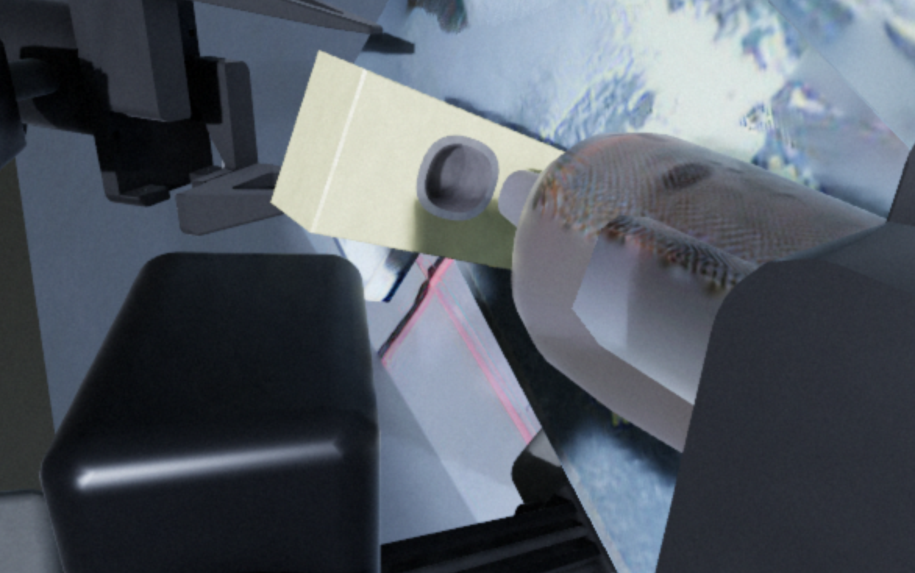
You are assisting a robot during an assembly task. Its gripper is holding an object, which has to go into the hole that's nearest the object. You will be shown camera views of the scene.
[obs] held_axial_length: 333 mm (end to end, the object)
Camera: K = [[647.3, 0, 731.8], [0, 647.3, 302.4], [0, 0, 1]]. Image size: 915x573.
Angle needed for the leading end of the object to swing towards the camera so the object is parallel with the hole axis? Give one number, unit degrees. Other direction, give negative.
-1
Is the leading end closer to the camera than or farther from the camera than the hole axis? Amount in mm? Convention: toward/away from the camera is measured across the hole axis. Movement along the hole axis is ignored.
Farther, 10.6 mm
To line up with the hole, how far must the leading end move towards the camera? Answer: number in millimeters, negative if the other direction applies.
+10.6
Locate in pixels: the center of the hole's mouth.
(459, 179)
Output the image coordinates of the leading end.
(522, 196)
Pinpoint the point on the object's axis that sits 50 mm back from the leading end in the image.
(634, 254)
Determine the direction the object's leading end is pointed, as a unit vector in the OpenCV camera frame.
[-0.77, -0.39, 0.51]
